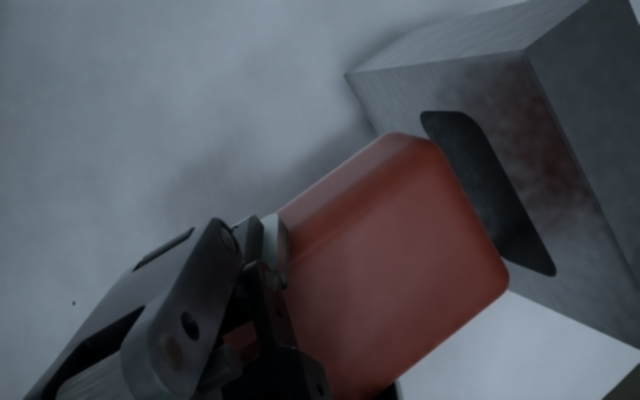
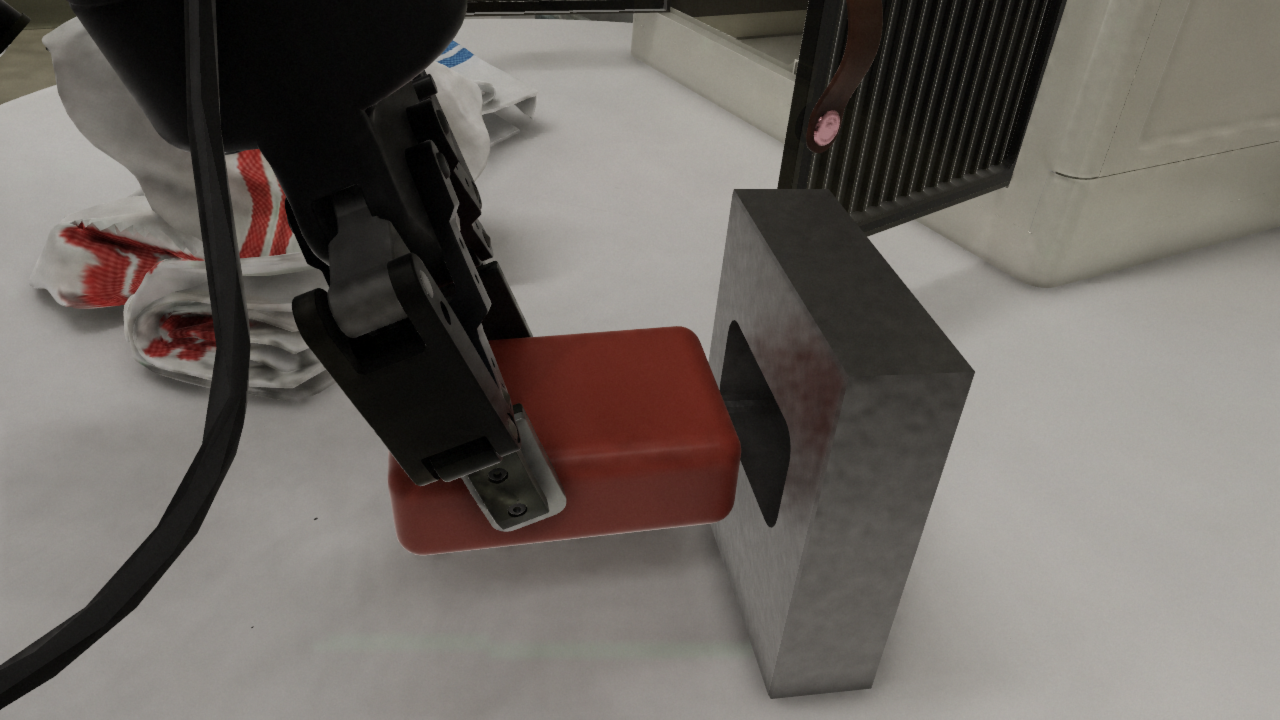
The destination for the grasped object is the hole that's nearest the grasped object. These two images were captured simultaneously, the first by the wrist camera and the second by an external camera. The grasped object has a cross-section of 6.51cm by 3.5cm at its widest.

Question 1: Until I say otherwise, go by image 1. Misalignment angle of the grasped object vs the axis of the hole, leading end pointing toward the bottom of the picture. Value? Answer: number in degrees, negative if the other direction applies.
1
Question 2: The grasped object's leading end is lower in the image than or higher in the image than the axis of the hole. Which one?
Higher
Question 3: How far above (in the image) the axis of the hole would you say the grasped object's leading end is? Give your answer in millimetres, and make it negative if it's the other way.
3.6
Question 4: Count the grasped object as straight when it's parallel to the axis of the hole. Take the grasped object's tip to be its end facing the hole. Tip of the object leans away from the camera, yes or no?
No
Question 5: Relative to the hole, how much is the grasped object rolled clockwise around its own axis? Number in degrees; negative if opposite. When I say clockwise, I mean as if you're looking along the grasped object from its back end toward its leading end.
3
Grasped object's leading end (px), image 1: (457, 202)
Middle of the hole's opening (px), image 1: (486, 193)
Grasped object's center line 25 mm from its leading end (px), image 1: (401, 245)
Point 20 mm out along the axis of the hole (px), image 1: (443, 227)
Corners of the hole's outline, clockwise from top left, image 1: (413, 110), (472, 111), (564, 282), (496, 256)
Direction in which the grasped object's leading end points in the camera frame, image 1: [0.80, -0.59, 0.13]
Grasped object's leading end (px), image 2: (716, 418)
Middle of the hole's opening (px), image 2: (751, 418)
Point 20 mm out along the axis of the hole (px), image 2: (689, 421)
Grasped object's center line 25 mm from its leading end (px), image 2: (639, 425)
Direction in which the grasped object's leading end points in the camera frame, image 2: [0.98, -0.08, 0.17]
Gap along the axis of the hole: 10.1 mm
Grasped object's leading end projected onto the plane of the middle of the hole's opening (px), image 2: (747, 416)
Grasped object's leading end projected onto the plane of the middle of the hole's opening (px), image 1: (479, 185)
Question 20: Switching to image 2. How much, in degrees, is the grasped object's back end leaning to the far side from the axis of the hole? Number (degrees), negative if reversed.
2
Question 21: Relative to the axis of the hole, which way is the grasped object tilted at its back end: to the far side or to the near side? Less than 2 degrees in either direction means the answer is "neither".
neither
